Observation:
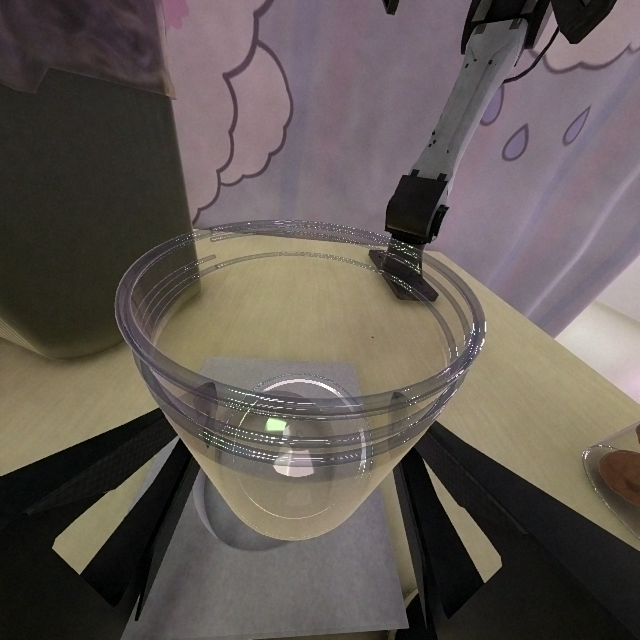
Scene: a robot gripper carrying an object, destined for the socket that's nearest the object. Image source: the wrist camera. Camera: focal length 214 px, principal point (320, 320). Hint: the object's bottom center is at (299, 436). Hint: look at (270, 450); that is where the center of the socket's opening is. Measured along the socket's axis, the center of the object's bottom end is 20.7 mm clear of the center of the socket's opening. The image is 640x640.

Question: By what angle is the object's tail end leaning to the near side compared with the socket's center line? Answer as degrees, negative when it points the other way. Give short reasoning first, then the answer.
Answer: Bottom at (299, 436)
50 mm back along its center line: (303, 381)
If it were straight, that would be at (304, 379)
The difference has a component of 1.8 px to the near side
At about 2.11 px/mm, that's 1.8 / 2.11 = 0.9 mm
Its tail end leans asin(0.9 / 50) = 1° that way, so its bottom points to the far side
=> 1
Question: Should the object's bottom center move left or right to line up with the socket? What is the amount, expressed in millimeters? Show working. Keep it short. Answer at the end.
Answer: Bottom at (299, 436), socket at (270, 450)
Gap along the axis ≈ 20.7 mm
Pushed straight in, it lands at (297, 451)
Its miss has a component of 27.4 px right
Scale that way ≈ 1.7 px/mm
Offset = 27.4 / 1.7 = 16.1 mm
=> 16.1 mm left
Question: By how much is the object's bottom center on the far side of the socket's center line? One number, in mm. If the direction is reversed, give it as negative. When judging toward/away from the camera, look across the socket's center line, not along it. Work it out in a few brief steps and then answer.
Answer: Bottom at (299, 436), socket at (270, 450)
Gap along the axis ≈ 20.7 mm
Pushed straight in, it lands at (297, 451)
Its miss has a component of 4.2 px to the near side
Scale that way ≈ 1.82 px/mm
Offset = 4.2 / 1.82 = 2.3 mm
=> -2.3
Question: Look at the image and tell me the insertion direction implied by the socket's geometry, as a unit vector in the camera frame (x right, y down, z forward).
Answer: [-0.10, 0.79, 0.61]
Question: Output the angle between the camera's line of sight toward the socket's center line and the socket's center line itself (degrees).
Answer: 21
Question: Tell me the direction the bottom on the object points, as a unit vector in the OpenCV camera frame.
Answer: [-0.10, 0.78, 0.62]
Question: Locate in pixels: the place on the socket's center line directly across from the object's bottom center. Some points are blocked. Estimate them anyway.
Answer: (268, 434)
